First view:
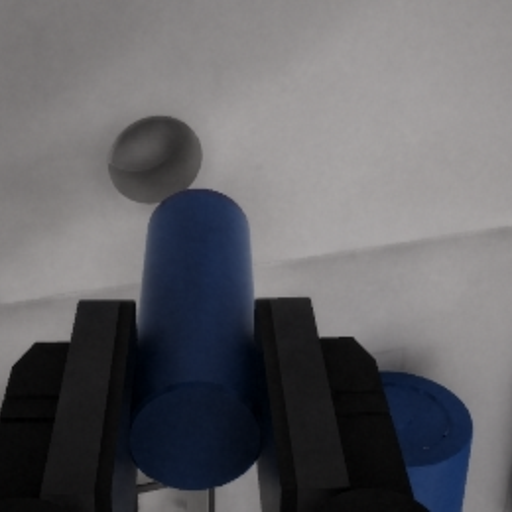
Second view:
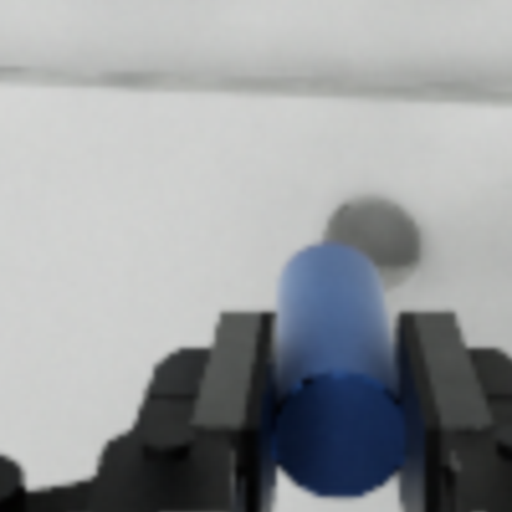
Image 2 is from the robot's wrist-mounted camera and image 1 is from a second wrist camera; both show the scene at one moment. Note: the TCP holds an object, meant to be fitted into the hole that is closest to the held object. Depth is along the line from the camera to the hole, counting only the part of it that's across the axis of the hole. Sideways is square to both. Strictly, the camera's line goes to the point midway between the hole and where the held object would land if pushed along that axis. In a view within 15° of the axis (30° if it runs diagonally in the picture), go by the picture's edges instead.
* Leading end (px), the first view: (198, 232)
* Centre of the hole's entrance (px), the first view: (155, 161)
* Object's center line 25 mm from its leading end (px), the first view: (199, 319)
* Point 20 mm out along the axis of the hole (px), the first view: (185, 212)
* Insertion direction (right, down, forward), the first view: [-0.32, -0.46, 0.83]
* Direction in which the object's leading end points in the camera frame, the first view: [-0.06, -0.47, 0.88]
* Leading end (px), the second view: (329, 291)
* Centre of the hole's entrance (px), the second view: (371, 244)
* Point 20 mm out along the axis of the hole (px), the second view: (343, 279)
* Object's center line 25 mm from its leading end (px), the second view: (331, 354)
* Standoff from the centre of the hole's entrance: 27 mm
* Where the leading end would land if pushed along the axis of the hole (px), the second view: (369, 243)
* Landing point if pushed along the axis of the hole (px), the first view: (158, 161)
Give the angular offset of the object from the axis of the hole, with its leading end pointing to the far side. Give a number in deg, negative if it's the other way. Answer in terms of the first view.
7.4
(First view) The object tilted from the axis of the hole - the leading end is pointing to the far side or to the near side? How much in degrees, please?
7.4° to the far side
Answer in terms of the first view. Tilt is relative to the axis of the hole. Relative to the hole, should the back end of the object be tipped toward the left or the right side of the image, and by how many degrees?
Toward the right side, 13.4 degrees
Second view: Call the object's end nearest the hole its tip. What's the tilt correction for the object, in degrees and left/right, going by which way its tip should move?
15.2° right
